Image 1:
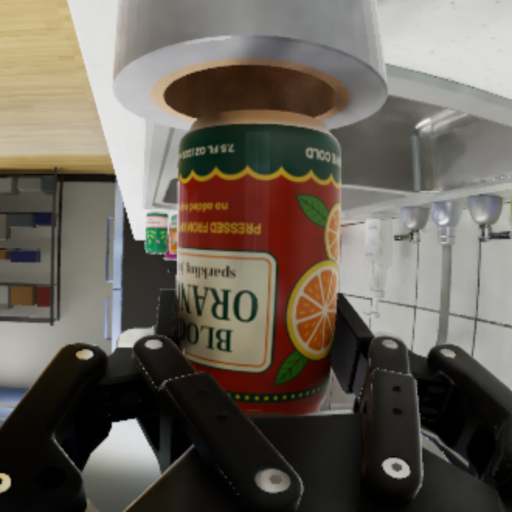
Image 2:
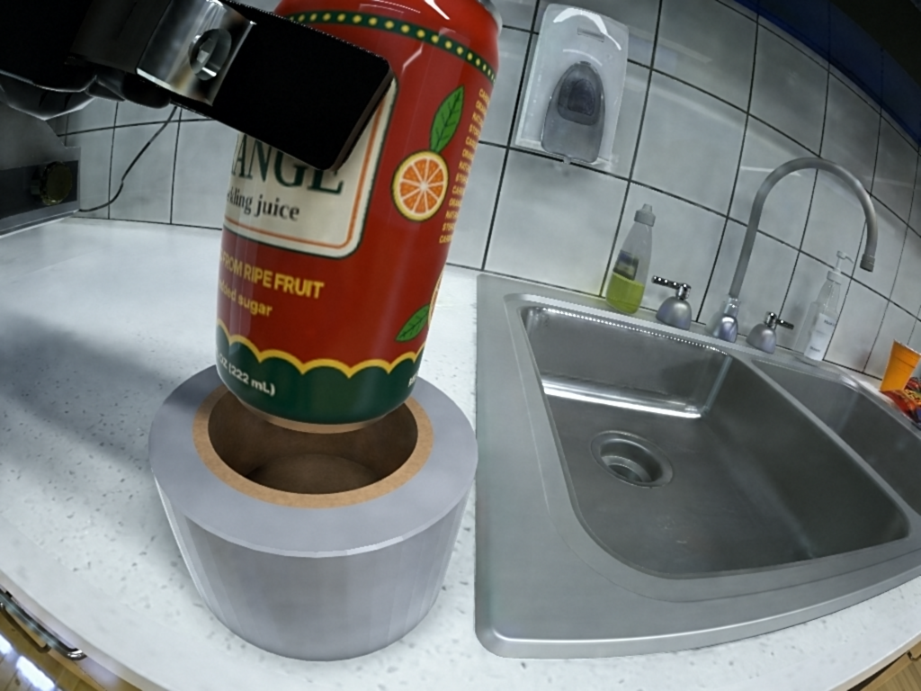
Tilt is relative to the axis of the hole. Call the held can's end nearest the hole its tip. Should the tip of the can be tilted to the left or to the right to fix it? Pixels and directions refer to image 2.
The tip should be tilted to the right.
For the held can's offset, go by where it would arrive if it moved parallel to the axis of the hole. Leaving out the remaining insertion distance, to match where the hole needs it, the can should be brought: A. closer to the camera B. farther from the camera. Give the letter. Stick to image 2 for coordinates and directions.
A
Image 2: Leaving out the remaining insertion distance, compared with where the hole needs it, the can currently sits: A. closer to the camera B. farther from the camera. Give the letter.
B
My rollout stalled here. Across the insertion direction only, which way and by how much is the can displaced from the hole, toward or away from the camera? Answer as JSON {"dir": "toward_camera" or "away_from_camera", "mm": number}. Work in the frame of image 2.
{"dir": "away_from_camera", "mm": 3.2}
